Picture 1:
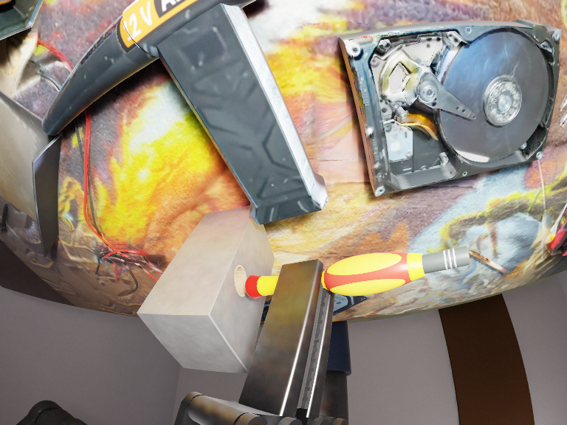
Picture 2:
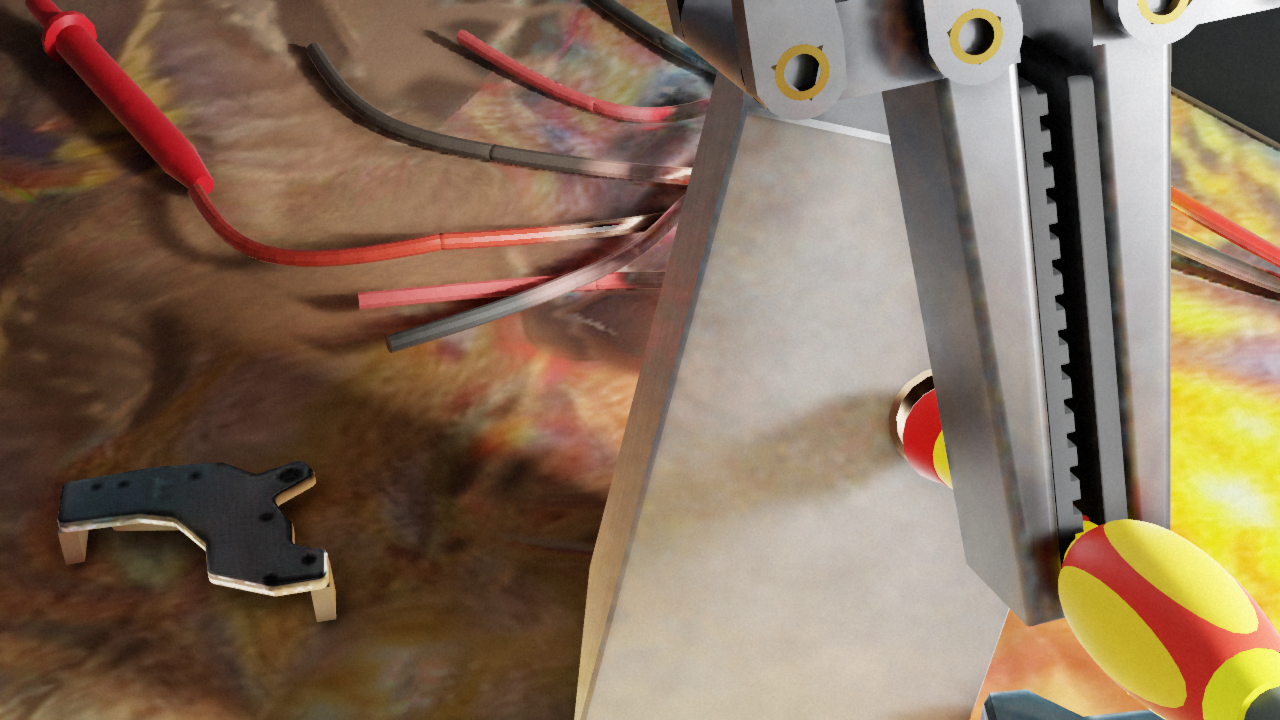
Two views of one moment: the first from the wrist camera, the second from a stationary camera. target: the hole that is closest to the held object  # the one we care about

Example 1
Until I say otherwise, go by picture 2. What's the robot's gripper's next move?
Swing the held object's back end 20° to the left and 13° further from the camera, pivoting on its leading end. Move the held object 1.7 mm to the right and 3.5 mm further from the camera. Then push it straight in.

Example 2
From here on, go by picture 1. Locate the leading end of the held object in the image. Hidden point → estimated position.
(252, 286)

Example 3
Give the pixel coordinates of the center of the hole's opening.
(241, 280)

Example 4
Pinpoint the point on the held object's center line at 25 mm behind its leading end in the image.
(287, 284)

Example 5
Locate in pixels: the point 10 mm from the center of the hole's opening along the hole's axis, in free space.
(257, 279)

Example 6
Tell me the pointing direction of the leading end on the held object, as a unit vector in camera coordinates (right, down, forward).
[-0.78, 0.23, 0.58]

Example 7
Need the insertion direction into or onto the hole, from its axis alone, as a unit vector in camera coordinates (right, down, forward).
[-0.96, 0.17, 0.21]

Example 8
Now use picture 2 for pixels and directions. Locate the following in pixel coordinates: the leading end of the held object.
(946, 428)

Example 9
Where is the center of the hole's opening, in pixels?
(959, 421)

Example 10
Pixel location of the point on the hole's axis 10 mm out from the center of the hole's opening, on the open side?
(962, 465)

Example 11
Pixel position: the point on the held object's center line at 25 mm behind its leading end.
(1021, 494)

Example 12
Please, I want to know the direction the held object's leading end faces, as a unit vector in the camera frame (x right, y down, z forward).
[-0.28, -0.30, 0.91]

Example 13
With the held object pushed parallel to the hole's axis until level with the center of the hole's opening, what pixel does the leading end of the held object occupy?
(944, 400)

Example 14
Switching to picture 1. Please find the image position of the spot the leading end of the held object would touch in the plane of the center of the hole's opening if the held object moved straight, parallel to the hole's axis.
(241, 287)

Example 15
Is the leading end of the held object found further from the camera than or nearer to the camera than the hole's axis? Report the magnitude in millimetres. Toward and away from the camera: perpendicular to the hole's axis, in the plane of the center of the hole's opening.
0.3 mm nearer
